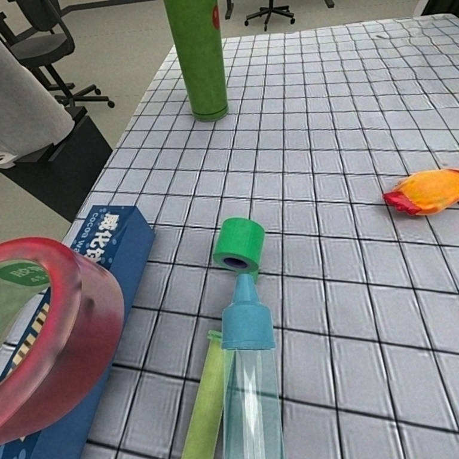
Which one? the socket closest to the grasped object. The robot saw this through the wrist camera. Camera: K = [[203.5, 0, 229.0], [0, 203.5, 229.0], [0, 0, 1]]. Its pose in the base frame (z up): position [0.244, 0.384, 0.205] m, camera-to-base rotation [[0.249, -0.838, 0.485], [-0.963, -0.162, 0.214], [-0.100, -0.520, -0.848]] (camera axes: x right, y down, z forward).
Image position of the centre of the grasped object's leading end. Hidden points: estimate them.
[244, 275]
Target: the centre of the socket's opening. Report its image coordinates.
[235, 263]
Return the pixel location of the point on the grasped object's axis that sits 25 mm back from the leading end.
[246, 310]
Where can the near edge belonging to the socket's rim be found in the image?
[235, 258]
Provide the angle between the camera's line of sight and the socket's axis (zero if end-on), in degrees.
69
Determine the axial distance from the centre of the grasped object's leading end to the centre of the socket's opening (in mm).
10.0
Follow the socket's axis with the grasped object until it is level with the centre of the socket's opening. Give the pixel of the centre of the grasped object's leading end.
[247, 263]
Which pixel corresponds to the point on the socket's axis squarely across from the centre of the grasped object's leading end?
[232, 275]
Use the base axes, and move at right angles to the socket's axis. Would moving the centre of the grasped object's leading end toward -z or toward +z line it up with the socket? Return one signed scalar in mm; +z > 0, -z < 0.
-3.9
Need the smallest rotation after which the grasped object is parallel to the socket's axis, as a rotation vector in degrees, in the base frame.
[0, -1, -14]
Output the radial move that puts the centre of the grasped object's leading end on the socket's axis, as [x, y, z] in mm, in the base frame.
[-0.1, 9.8, -3.9]
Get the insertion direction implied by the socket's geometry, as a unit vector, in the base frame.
[1.00, 0.02, 0.00]
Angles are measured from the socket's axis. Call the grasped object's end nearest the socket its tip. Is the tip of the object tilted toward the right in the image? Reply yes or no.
no
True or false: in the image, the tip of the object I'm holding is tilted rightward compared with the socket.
False
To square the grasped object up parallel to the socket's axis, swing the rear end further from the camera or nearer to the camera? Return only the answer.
Further
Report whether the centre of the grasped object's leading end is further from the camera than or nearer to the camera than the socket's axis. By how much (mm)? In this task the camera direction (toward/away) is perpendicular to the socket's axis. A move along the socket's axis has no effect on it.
Hard to tell from this view: probably between 9.0 mm nearer and 1.0 mm further. A closer look or another angle would help.
